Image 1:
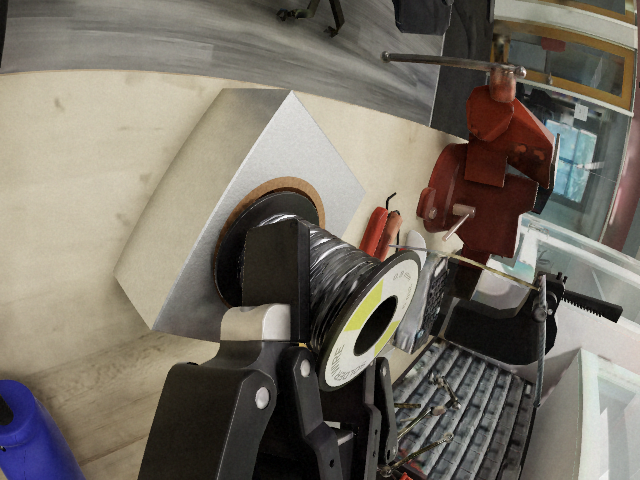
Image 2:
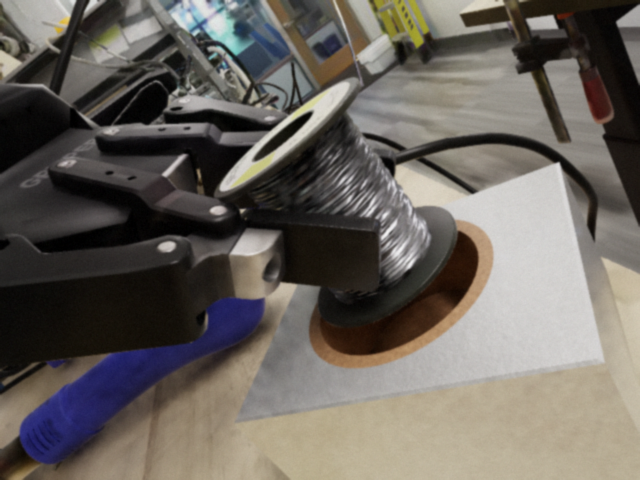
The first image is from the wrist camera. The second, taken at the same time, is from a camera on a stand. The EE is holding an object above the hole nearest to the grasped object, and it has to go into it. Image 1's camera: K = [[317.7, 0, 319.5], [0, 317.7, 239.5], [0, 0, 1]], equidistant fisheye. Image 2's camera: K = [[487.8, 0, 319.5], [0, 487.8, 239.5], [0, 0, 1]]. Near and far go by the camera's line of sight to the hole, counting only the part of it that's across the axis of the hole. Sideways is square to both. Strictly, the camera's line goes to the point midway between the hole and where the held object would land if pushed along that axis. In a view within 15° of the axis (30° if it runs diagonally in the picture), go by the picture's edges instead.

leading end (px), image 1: (271, 253)
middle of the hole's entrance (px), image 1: (276, 250)
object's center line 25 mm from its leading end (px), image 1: (313, 283)
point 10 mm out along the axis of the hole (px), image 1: (292, 258)
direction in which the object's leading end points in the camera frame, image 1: [-0.72, -0.42, 0.55]
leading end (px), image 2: (384, 264)
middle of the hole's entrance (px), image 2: (393, 285)
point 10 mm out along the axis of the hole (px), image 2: (378, 263)
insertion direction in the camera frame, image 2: [0.54, 0.75, 0.39]
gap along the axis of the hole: 4.1 mm
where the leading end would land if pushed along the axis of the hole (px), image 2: (390, 273)
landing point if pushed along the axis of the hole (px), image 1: (264, 249)
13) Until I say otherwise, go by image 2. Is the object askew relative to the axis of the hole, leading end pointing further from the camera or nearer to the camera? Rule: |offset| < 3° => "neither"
neither
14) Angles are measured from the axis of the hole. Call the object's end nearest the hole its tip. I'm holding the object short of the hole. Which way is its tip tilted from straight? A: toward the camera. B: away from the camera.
A
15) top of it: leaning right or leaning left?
left
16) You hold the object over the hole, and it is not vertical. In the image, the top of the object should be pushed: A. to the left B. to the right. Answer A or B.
B
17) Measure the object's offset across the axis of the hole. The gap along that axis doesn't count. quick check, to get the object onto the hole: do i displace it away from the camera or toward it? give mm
toward the camera, 7.5 mm
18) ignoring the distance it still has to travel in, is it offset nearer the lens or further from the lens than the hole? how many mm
further from the lens, 7.5 mm
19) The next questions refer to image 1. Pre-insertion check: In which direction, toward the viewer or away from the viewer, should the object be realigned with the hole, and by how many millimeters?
Away from the viewer, 7.2 mm
